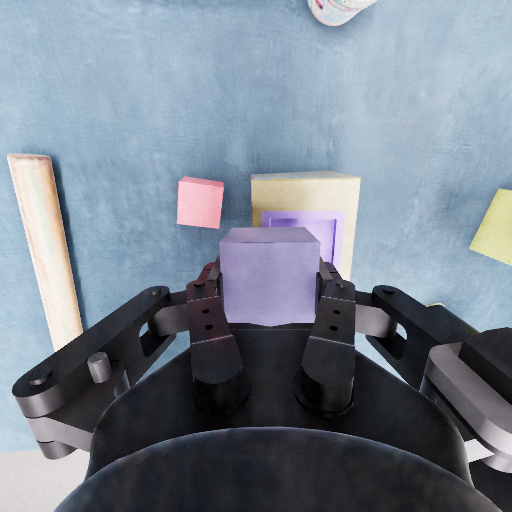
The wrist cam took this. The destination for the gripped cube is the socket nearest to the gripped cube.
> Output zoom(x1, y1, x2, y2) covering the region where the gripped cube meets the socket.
zoom(180, 130, 400, 350)
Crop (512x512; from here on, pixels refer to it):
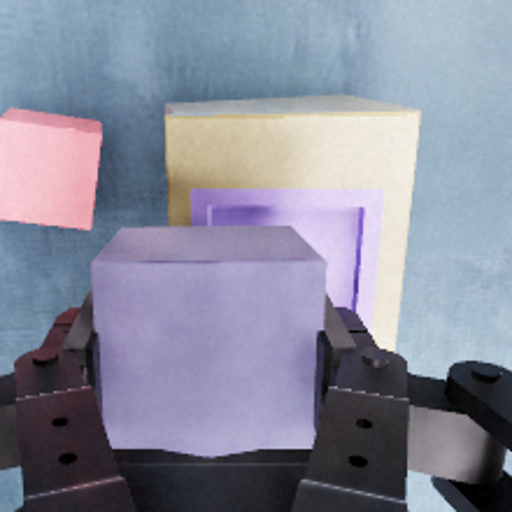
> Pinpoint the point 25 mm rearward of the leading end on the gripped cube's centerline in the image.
(207, 335)
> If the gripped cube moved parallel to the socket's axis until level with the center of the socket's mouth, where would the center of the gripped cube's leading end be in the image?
(216, 277)
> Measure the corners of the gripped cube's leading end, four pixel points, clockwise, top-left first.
(120, 227), (292, 225), (287, 384), (127, 385)
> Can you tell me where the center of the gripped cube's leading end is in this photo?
(206, 308)
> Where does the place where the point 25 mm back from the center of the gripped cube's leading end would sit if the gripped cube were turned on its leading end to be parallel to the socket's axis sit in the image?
(194, 343)
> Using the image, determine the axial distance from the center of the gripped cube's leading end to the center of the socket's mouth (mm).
29
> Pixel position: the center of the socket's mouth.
(281, 279)
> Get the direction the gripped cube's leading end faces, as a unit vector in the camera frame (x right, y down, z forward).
[0.04, -0.26, 0.97]
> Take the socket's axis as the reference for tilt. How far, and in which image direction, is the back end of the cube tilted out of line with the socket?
6.6° to the right
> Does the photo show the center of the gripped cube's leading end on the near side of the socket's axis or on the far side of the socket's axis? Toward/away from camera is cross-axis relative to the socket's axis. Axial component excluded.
far side
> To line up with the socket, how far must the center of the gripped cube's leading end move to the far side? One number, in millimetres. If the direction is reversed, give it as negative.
-3
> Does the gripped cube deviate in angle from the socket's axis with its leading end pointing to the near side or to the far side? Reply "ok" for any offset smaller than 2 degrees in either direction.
far side
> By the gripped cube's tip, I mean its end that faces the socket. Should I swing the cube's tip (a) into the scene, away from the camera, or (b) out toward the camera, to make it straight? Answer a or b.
b
